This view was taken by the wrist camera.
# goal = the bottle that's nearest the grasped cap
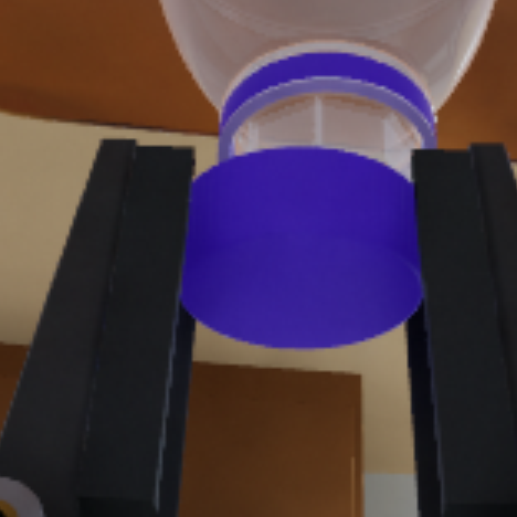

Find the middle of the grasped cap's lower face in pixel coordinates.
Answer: [301, 218]
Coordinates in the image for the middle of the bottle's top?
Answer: [327, 209]
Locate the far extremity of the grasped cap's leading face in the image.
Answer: [301, 280]
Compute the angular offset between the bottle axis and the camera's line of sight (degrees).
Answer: 50.3
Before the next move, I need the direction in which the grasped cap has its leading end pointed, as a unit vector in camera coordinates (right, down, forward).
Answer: [0.02, -0.78, 0.62]
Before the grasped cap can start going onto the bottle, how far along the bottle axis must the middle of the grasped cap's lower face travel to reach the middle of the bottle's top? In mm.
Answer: 5 mm
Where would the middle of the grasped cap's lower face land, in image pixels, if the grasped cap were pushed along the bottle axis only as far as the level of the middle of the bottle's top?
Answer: [302, 191]
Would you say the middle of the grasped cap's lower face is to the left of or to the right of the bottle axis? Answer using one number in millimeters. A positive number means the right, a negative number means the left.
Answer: -3
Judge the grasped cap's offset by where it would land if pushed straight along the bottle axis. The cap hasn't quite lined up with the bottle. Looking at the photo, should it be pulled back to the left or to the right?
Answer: It should be pulled back to the right.
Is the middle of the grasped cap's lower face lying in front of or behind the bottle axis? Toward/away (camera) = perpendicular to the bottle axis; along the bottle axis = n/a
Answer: in front
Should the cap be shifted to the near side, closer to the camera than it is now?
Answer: No
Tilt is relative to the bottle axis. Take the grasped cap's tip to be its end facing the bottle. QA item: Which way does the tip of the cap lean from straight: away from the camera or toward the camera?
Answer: The tip leans 6.3° toward the camera.
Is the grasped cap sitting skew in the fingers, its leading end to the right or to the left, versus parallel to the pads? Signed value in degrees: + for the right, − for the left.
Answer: -0.1
